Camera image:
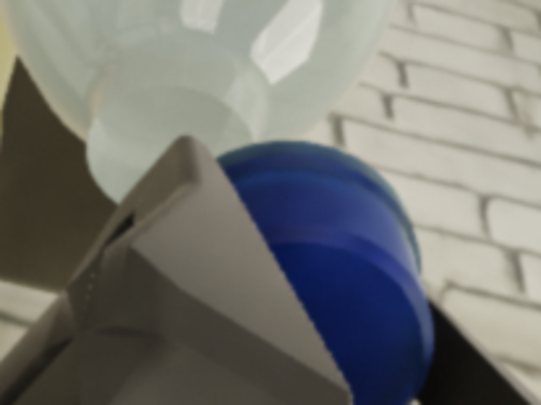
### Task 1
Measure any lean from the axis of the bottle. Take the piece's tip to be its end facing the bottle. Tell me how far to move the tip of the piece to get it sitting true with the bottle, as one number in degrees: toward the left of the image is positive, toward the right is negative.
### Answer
-2°

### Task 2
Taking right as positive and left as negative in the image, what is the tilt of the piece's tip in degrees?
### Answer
-2°

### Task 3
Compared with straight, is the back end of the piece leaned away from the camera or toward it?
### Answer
Toward the camera

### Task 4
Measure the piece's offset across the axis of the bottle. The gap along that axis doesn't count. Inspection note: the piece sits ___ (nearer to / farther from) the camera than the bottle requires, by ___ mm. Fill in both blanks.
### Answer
Nearer to, 4.5 mm

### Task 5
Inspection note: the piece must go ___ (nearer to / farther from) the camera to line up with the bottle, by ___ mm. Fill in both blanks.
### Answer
Farther from, 4.5 mm

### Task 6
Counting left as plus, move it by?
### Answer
16.9 mm

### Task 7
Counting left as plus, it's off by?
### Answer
-16.9 mm
